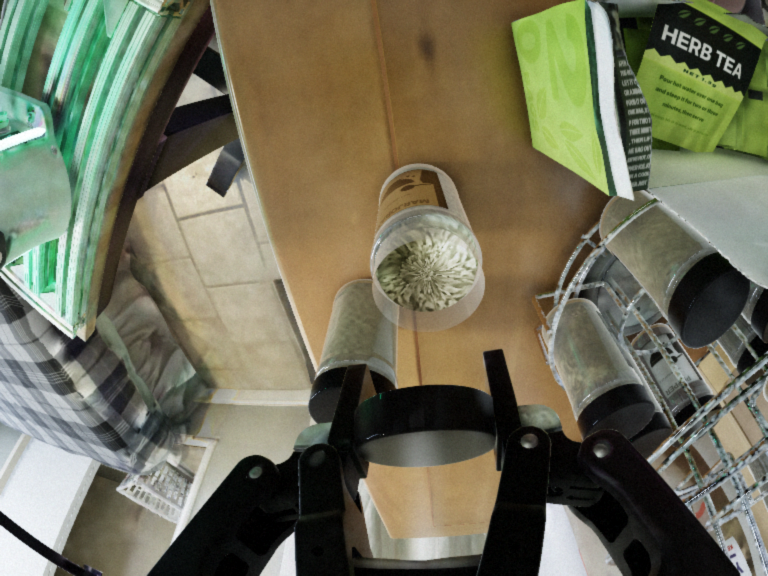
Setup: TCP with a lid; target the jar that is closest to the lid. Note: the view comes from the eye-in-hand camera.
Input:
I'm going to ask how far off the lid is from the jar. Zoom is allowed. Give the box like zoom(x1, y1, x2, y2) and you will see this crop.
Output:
zoom(210, 150, 560, 500)
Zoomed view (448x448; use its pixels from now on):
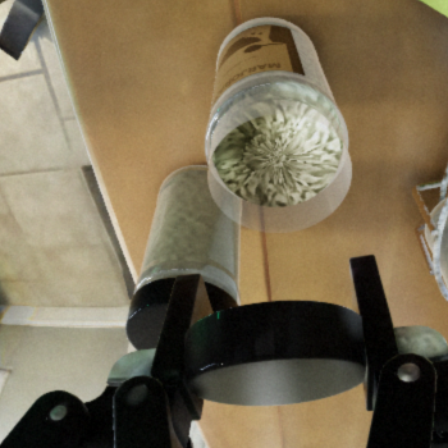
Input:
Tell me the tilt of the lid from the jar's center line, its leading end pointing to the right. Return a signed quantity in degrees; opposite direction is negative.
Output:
-1
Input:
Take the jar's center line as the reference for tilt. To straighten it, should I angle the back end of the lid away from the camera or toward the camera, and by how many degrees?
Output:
Toward the camera, 14 degrees
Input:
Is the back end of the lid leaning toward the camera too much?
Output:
No
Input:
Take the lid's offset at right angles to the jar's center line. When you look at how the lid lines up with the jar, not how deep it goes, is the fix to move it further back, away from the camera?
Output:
No
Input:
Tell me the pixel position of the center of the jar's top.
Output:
(277, 157)
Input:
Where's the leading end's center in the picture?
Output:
(275, 338)
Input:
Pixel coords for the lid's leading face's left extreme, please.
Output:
(186, 343)
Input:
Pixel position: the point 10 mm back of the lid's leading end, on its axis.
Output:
(277, 376)
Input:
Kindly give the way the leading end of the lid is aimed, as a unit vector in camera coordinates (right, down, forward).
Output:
[-0.01, -0.75, 0.66]
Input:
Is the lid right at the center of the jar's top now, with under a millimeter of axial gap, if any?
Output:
no
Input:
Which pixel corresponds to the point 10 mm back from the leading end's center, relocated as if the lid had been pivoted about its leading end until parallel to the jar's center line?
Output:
(276, 372)
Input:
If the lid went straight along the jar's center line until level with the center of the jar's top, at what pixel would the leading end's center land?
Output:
(269, 217)
